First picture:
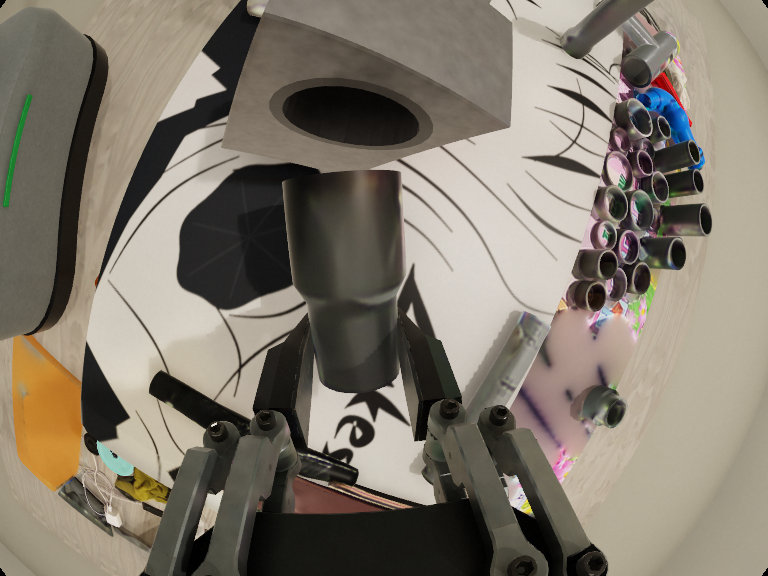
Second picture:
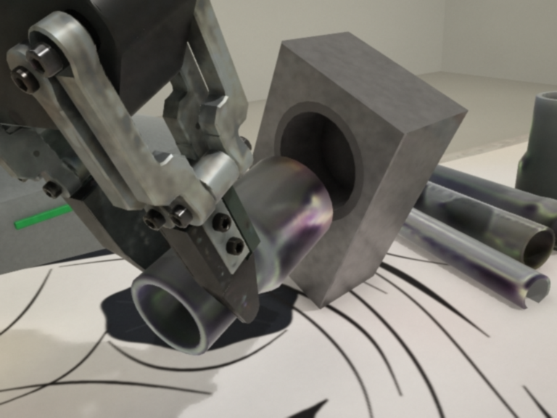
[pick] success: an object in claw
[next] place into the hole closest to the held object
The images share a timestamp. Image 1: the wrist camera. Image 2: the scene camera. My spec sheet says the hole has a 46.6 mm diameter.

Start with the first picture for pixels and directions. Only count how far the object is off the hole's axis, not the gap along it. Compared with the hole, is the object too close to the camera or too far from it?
Too far
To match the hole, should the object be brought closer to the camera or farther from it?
Closer
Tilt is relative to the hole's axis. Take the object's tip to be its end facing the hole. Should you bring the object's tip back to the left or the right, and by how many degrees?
The right, 14°
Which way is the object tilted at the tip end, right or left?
Left
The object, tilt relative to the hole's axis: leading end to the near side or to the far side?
Near side
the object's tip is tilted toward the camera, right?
yes
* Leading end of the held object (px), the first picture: (341,176)
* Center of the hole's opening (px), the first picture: (350,120)
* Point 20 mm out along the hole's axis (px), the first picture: (339,175)
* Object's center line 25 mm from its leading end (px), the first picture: (346,244)
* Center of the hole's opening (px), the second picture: (315,163)
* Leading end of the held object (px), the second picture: (289,199)
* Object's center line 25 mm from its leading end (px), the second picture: (257,230)
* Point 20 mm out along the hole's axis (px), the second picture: (283,174)
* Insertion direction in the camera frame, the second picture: [0.74, -0.31, 0.61]
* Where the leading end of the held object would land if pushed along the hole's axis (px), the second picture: (316,189)
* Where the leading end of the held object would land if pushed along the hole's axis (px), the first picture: (349,134)
